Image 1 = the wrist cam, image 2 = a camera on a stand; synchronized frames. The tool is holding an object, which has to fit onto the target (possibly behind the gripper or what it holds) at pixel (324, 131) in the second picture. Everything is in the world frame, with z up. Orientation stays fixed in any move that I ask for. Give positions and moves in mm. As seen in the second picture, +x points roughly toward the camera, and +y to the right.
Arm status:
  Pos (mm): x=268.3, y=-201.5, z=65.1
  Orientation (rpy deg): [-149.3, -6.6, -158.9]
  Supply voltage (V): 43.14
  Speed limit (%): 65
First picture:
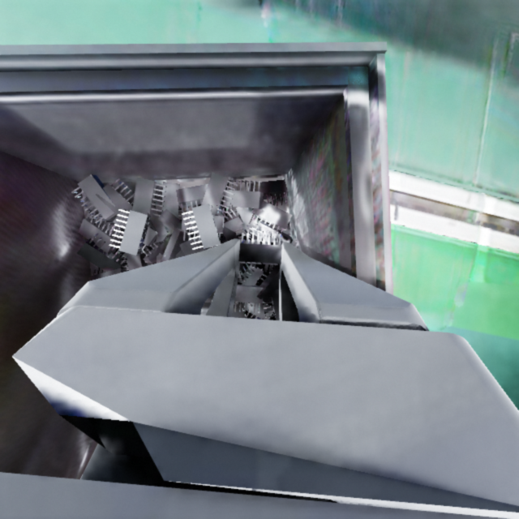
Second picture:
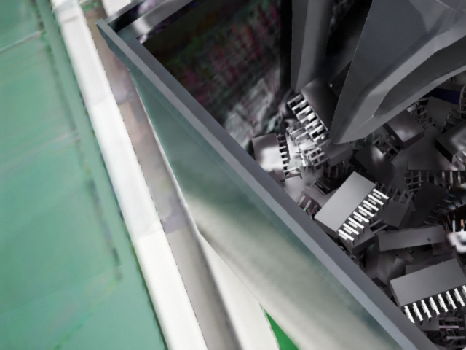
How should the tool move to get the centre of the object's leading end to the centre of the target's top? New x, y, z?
x=268.4, y=-201.3, z=56.3
